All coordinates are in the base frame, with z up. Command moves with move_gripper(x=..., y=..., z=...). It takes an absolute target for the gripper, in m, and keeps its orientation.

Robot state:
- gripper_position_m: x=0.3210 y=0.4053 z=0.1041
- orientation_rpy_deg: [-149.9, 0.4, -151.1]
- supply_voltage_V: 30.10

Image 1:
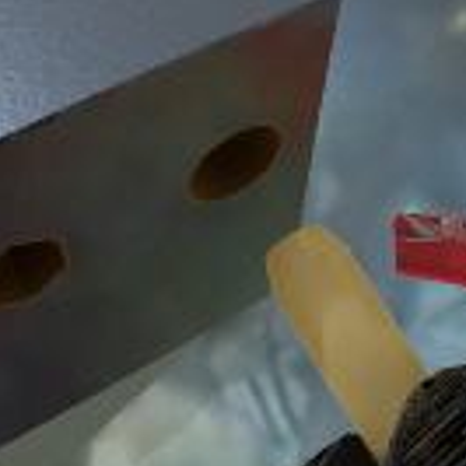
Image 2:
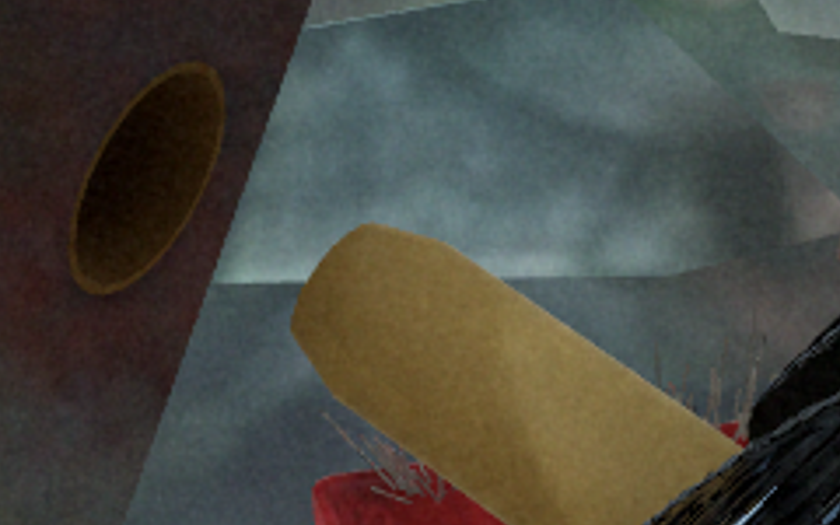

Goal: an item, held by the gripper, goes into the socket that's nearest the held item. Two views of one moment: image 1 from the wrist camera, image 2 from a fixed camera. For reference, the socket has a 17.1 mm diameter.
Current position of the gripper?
x=0.3210 y=0.4053 z=0.1041
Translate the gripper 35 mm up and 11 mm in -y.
move_gripper(x=0.3210, y=0.3943, z=0.1391)
